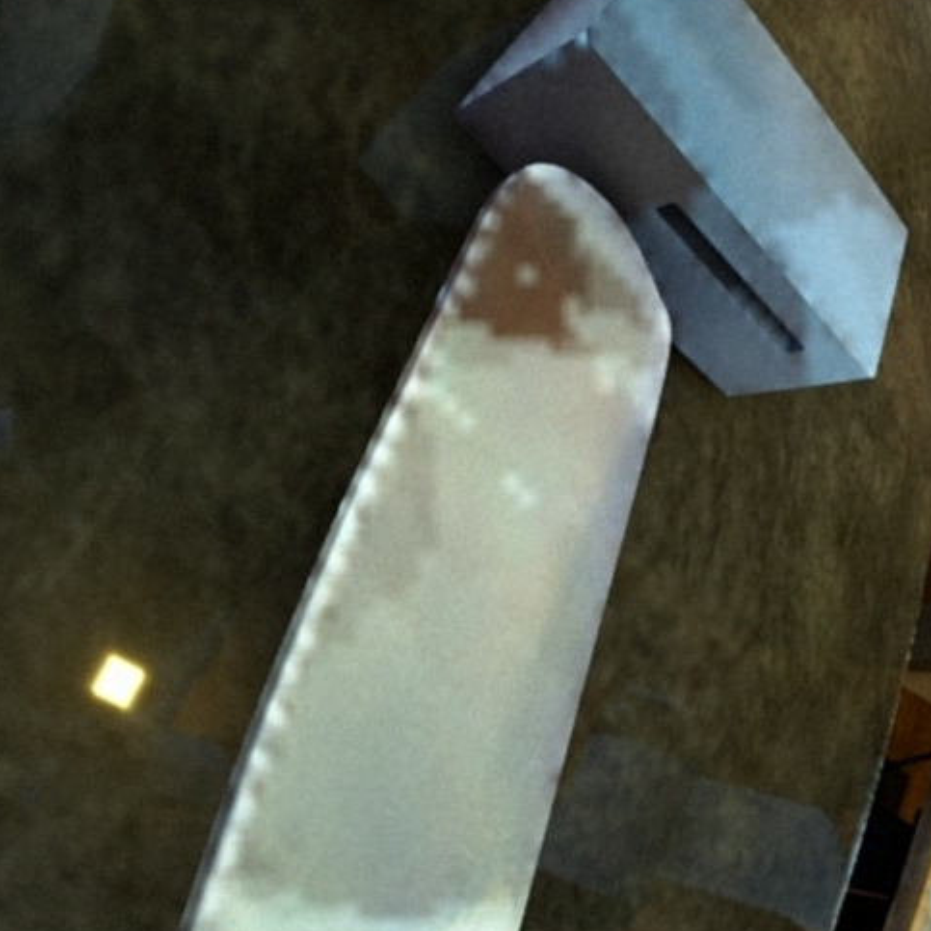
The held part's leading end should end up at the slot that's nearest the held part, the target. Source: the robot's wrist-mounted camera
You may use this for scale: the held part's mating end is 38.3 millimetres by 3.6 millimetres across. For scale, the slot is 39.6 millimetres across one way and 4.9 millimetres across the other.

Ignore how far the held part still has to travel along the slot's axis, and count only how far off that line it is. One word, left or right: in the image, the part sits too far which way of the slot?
left
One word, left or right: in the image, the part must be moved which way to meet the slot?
right
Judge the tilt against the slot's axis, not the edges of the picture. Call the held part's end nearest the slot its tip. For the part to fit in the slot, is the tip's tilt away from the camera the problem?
Yes
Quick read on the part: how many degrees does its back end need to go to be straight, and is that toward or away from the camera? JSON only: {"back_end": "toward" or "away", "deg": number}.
{"back_end": "away", "deg": 22}
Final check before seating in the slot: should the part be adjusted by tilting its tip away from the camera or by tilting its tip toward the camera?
It should be adjusted by tilting its tip 22° toward the camera.
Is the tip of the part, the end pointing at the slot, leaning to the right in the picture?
No
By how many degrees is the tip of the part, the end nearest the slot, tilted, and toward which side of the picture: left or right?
6° to the left
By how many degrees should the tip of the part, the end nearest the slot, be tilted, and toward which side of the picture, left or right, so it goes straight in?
6° to the right
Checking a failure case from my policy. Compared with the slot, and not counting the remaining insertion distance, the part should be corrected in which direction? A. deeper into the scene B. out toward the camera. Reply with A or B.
A
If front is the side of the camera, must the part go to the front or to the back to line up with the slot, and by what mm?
To the back, 4.3 mm.
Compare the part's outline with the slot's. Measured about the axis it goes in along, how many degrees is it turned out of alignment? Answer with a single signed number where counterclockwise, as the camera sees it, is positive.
-2 degrees
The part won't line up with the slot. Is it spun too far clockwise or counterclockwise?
It's spun 2° too far clockwise.
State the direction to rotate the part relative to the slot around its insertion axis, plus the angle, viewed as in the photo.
counterclockwise, 2°
